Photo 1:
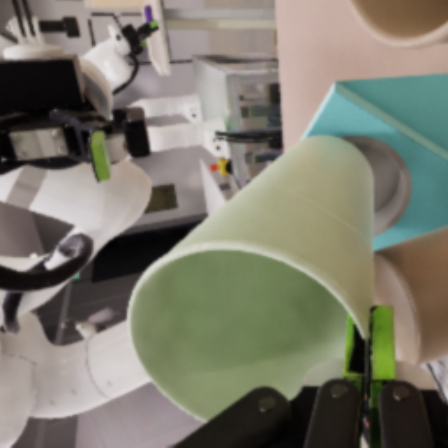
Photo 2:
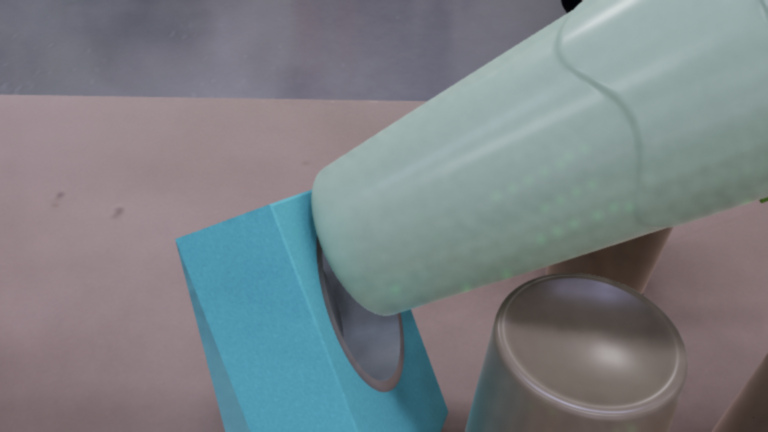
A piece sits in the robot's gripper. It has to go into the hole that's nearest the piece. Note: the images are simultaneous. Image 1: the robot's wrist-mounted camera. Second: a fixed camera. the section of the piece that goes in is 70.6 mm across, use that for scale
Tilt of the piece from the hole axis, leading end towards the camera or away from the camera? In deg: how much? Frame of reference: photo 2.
Away, 6.2°
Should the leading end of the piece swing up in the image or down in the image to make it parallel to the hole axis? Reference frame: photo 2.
Up
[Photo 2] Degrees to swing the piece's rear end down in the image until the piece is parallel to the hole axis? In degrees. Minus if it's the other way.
5.5
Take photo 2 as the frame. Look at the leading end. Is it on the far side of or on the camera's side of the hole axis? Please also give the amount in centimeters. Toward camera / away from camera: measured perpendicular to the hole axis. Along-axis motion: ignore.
Camera's side, 0.5 cm
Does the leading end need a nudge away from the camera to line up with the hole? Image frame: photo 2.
Yes
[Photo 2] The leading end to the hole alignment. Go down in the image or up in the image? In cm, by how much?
Down, 2.3 cm
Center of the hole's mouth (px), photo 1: [355, 190]
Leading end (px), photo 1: [325, 180]
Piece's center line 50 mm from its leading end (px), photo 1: [311, 213]
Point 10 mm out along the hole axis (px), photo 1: [355, 196]
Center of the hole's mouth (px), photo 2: [364, 295]
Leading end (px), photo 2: [359, 240]
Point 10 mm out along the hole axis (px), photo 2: [385, 288]
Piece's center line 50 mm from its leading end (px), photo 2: [465, 191]
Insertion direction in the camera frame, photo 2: [-0.90, 0.31, 0.30]
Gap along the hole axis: 0.7 cm
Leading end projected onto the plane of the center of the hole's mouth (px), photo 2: [344, 245]
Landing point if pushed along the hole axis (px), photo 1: [325, 177]
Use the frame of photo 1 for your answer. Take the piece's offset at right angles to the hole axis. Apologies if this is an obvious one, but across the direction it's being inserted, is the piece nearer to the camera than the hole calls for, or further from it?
nearer
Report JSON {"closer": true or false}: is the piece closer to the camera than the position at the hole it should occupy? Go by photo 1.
{"closer": true}
